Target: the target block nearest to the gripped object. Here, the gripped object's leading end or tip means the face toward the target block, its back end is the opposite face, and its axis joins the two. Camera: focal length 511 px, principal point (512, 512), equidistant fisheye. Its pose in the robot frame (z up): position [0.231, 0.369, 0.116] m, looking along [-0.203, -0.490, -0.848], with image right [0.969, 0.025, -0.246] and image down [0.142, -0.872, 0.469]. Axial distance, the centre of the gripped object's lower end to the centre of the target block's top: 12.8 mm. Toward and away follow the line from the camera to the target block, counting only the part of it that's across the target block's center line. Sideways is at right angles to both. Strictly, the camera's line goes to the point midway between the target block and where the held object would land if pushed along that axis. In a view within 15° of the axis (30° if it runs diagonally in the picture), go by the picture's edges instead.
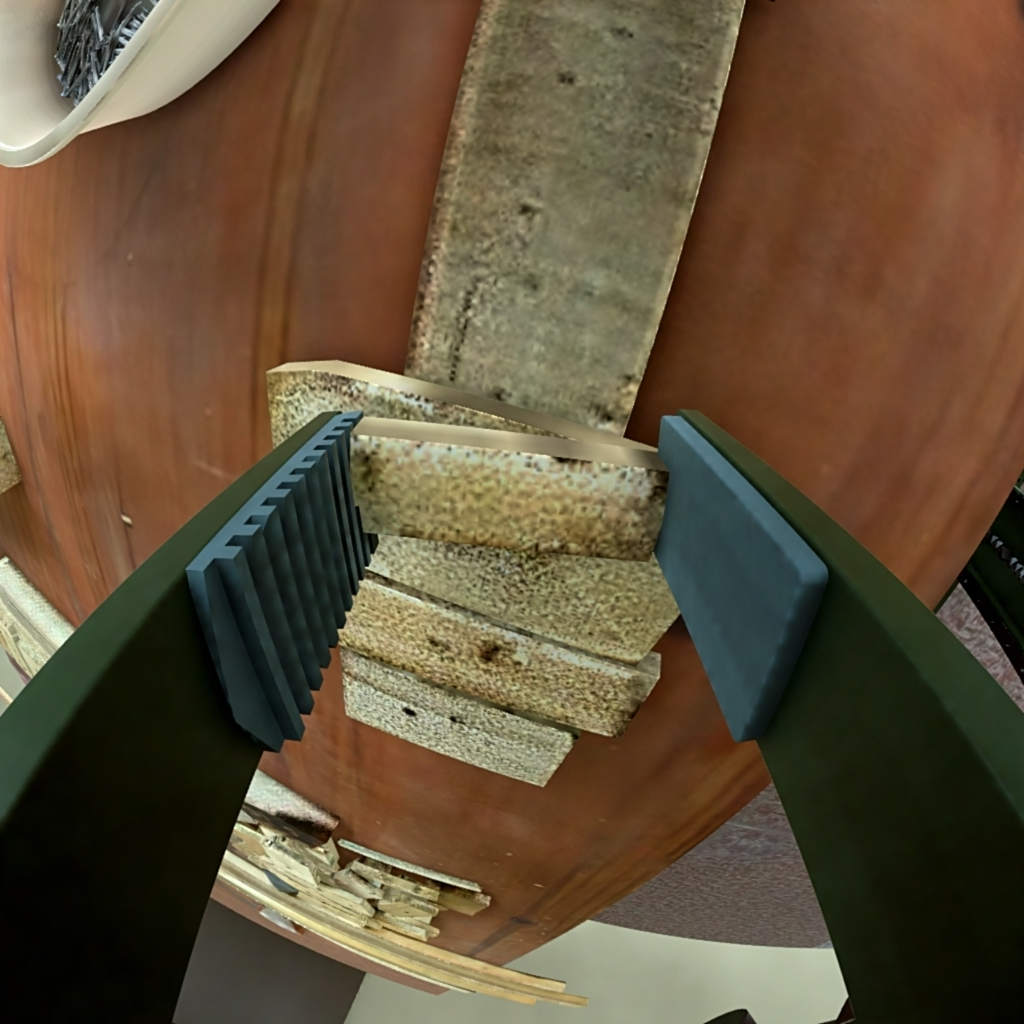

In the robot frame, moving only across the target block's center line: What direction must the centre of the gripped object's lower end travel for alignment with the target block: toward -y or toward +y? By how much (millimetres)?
17 mm -y
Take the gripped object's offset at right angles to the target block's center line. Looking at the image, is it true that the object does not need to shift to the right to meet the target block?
Yes
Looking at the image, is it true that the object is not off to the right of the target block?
No
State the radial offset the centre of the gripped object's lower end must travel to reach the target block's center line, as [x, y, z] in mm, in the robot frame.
[-11.2, -16.6, 0.0]
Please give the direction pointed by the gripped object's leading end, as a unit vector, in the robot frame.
[-0.26, -0.02, -0.97]
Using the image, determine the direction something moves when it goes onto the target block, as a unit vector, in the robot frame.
[0.00, 0.00, -1.00]
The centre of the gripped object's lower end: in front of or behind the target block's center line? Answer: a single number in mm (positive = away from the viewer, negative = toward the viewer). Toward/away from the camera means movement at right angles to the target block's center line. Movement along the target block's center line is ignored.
-20
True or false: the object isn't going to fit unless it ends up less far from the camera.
False
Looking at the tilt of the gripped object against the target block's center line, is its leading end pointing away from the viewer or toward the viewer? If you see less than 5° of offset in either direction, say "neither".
Away
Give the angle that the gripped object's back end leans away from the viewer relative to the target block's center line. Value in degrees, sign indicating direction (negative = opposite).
-8
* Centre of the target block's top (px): (470, 518)
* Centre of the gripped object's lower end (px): (509, 478)
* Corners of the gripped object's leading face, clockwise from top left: (362, 415), (663, 451), (640, 536), (361, 505)
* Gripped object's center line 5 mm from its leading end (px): (509, 491)
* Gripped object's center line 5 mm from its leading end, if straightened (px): (501, 491)
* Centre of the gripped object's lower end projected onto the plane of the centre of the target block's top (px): (526, 450)
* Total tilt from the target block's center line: 15°
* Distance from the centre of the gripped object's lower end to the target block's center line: 20 mm
